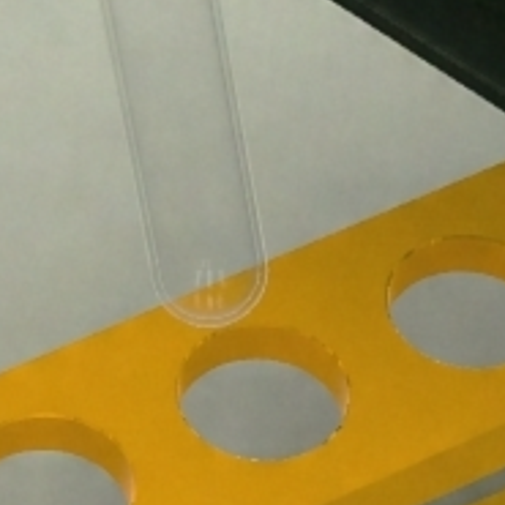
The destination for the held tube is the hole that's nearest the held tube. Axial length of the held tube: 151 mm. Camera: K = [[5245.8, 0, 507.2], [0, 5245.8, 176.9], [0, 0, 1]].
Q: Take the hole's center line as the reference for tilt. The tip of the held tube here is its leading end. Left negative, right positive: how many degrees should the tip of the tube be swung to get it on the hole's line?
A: -12°

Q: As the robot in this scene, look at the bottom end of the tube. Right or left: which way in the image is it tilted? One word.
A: right

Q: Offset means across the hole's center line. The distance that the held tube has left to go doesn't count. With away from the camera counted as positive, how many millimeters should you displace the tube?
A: -3.9 mm

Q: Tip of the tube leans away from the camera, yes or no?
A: No

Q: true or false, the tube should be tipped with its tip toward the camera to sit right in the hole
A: false

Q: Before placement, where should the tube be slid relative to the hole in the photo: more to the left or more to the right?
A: It should be slid more to the right.

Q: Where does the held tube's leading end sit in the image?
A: (217, 314)

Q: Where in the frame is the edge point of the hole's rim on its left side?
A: (177, 383)

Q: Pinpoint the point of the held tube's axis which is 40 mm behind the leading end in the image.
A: (171, 63)

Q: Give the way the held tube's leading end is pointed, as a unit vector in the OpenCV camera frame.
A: [0.11, 0.79, 0.60]

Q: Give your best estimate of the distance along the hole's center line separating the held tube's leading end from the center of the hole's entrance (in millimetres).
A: 9.8 mm

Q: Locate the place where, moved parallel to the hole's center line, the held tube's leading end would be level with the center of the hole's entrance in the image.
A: (213, 362)

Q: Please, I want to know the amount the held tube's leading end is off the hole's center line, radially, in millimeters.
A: 7.8 mm
